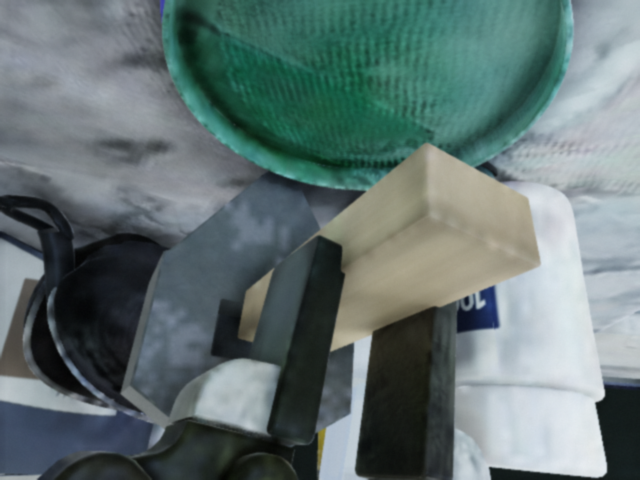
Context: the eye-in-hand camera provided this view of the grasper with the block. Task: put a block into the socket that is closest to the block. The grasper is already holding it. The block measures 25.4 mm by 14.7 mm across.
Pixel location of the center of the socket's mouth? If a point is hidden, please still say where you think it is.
(260,334)
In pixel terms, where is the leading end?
(280,324)
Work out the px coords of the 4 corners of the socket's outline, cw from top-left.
(220,298), (305,316), (300,369), (210,355)
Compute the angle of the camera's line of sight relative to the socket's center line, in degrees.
22
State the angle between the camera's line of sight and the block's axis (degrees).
31
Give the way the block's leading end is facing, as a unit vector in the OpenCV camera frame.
[-0.51, 0.41, 0.76]
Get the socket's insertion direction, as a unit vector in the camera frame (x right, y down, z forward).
[-0.44, 0.35, 0.83]
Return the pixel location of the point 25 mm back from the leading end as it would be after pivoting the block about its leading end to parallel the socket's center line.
(317,305)
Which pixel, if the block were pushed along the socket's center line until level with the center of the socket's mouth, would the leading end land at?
(279,325)
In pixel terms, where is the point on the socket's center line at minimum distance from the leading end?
(262,333)
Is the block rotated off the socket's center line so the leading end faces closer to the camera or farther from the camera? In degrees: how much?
6° closer
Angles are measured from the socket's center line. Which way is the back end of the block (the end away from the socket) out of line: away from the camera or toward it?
Away from the camera
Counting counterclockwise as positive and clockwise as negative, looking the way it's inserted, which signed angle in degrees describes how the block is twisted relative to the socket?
-3°
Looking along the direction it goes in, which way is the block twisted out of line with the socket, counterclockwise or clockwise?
It's twisted 3° clockwise out of line.
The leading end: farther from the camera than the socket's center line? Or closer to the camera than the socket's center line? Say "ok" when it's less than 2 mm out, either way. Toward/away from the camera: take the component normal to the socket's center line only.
farther
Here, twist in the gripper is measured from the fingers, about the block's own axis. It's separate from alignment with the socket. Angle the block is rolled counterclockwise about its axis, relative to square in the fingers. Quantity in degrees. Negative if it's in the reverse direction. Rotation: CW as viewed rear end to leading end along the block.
+5
